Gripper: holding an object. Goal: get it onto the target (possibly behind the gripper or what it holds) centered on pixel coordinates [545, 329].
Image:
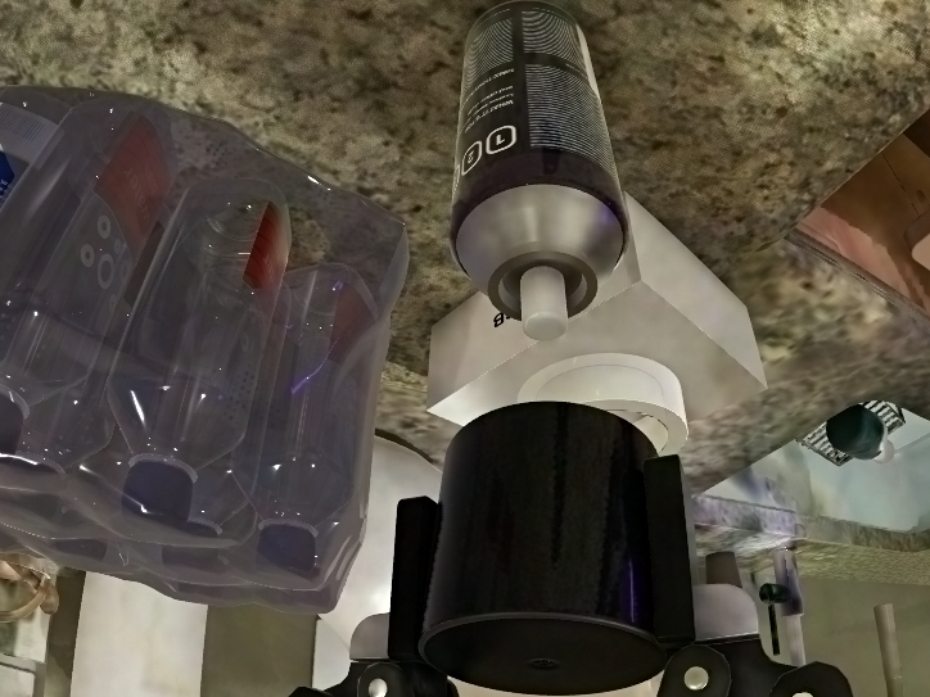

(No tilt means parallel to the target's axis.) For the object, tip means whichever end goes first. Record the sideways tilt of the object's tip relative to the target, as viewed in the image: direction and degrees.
Right, 4°
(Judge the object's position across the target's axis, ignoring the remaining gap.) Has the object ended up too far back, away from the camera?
Yes
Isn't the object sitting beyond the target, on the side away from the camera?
Yes
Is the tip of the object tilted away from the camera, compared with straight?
Yes
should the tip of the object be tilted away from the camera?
no
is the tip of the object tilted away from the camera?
yes
